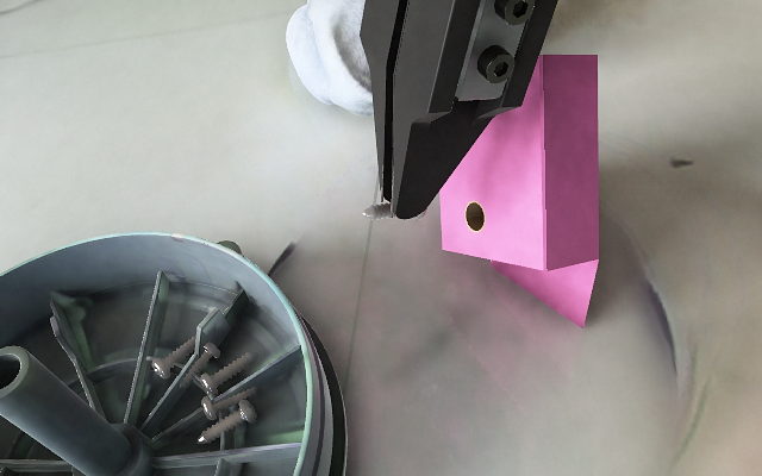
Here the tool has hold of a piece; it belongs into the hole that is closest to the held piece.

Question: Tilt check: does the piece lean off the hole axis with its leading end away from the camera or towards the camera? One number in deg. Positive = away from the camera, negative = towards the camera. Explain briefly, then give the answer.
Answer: If it were straight, the piece would be seen about 55° from end-on
It's seen about 56° from end-on
Its tail end leans 56 - 55 = 1° away from the camera, so its leading end points towards the camera
Answer: -1

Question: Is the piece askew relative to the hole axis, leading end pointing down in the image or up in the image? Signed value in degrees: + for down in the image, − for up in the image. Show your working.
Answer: Leading end at [421, 205]
10 mm back along its center line: [383, 211]
If it were straight, that would be at [384, 211]
The difference has a component of 0.1 px up in the image
At about 4.62 px/mm, that's 0.1 / 4.62 = 0.0 mm
Its tail end leans asin(0.0 / 10) = 0° that way
Answer: 0

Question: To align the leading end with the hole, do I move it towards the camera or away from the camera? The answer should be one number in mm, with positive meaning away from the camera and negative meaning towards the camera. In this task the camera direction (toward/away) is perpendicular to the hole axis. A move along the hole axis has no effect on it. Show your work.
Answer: Leading end at [421, 205], hole at [474, 216]
Gap along the axis ≈ 15.7 mm
Pushed straight in, it lands at [475, 198]
Its miss has a component of 3.6 px towards the camera
Scale that way ≈ 2.7 px/mm
Offset = 3.6 / 2.7 = 1.3 mm
Answer: 1.3
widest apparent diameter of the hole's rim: 28 px
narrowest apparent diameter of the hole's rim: 18 px
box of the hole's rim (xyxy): [465, 202, 484, 230]
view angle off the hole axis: 51°
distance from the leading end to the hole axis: 4.5 mm
